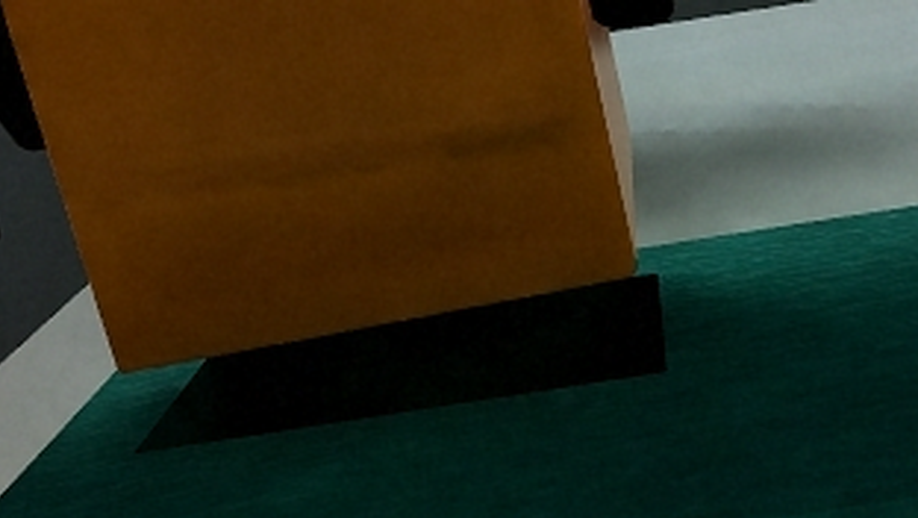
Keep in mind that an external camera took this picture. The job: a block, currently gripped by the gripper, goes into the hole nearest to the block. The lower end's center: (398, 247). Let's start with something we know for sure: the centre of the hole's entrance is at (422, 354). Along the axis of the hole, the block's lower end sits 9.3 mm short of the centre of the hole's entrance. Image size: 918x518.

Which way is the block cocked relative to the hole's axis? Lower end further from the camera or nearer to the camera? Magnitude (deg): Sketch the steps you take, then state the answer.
If it were straight, the block would be seen about 81° from end-on
It's seen about 74° from end-on
Its rear end leans 81 - 74 = 7° nearer to the camera, so its lower end points further from the camera
Answer: 7° further
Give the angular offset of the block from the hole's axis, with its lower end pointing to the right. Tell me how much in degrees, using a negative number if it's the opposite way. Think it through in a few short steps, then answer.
Lower end at (398, 247)
20 mm back along its center line: (337, 9)
If it were straight, that would be at (351, 3)
The difference has a component of 14.9 px to the left
At about 12.62 px/mm, that's 14.9 / 12.62 = 1.2 mm
Its rear end leans asin(1.2 / 20) = 3° that way, so its lower end points to the right
Answer: +3
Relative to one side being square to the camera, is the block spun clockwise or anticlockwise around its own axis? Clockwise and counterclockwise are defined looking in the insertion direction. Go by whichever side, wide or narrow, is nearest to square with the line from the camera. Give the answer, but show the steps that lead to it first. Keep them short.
Across its lower end, its midline runs from (161, 293) to (636, 201)
Square to the camera, that would run from (157, 304) to (632, 191)
So it's rolled about 9° clockwise
Answer: Clockwise
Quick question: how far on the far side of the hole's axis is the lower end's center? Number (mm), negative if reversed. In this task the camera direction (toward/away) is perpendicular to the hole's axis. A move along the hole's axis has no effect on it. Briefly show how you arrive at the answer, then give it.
Lower end at (398, 247), hole at (422, 354)
Gap along the axis ≈ 9.3 mm
Pushed straight in, it lands at (418, 355)
Its miss has a component of 0.7 px nearer to the camera
Scale that way ≈ 2.4 px/mm
Offset = 0.7 / 2.4 = 0.3 mm
Answer: -0.3
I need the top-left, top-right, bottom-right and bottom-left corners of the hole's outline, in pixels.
(221, 340), (659, 272), (666, 372), (132, 454)
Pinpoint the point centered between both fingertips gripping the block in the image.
(351, 21)
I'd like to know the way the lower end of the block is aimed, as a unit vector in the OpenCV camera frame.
[0.18, 0.89, 0.42]
